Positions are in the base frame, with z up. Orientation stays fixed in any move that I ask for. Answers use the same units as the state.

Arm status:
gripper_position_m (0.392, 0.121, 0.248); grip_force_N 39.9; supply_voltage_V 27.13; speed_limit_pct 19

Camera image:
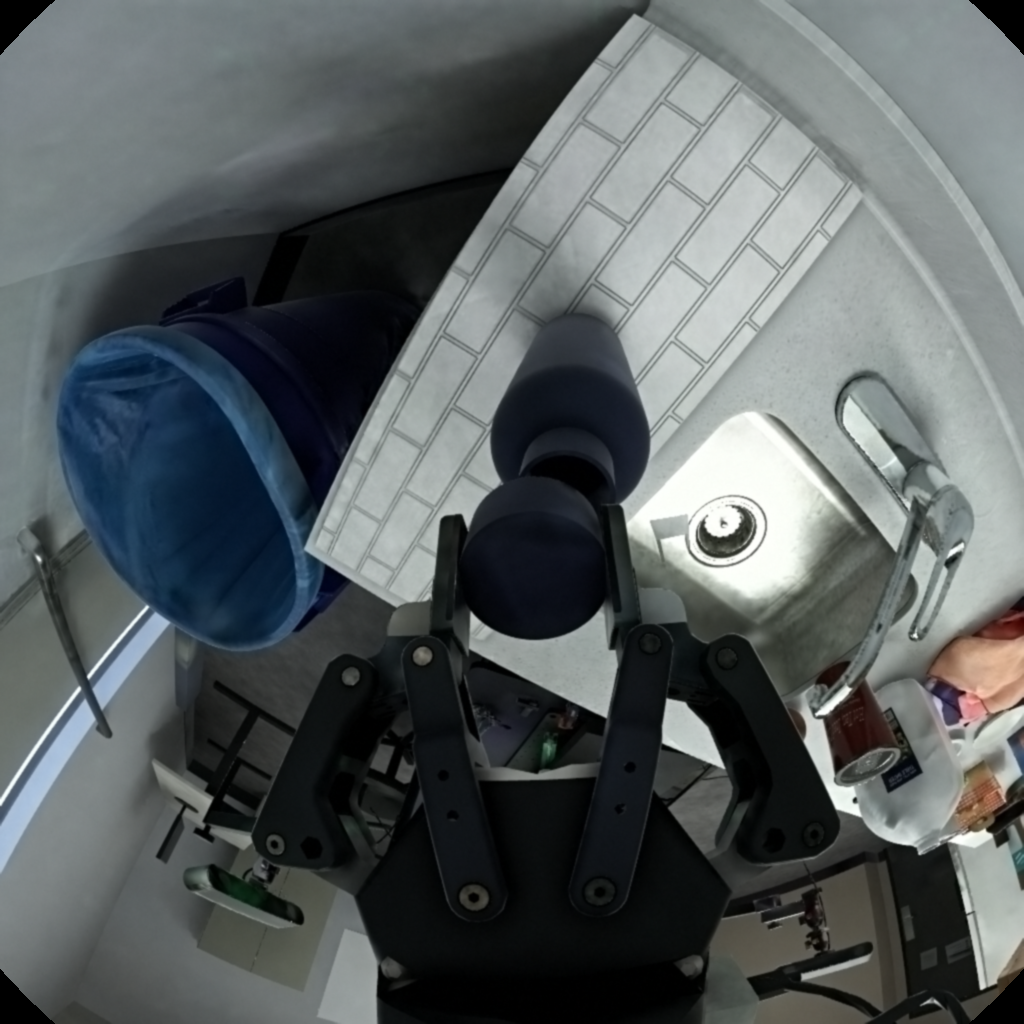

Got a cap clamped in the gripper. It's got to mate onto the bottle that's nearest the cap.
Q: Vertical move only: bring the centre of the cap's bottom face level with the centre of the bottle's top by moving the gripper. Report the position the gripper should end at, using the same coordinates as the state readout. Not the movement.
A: (0.392, 0.121, 0.225)
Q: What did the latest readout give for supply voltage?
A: 27.13 V
